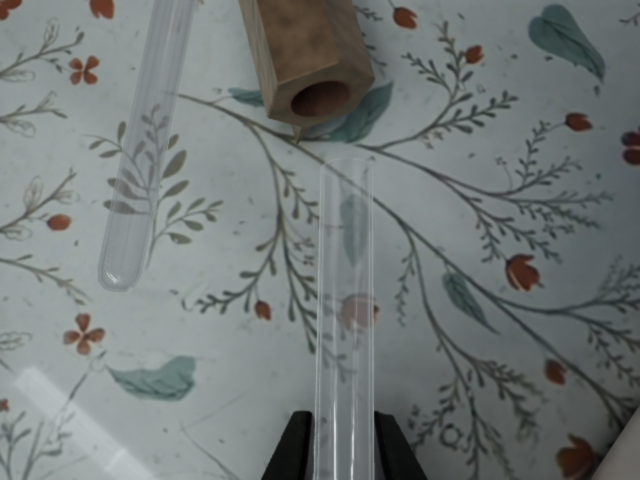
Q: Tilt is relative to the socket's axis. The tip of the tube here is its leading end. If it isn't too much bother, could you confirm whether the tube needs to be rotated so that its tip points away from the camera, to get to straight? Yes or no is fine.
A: No
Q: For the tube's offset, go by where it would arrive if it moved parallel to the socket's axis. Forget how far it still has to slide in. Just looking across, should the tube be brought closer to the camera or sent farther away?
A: farther away
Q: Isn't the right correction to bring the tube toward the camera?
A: No
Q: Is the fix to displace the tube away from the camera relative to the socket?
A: Yes
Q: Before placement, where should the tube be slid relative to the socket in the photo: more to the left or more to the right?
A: It should be slid more to the left.
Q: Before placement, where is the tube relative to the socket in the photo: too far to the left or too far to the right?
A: It's too far to the right.
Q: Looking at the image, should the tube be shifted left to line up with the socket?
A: Yes
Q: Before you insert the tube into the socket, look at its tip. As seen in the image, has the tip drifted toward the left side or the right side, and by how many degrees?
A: The right side, 15 degrees
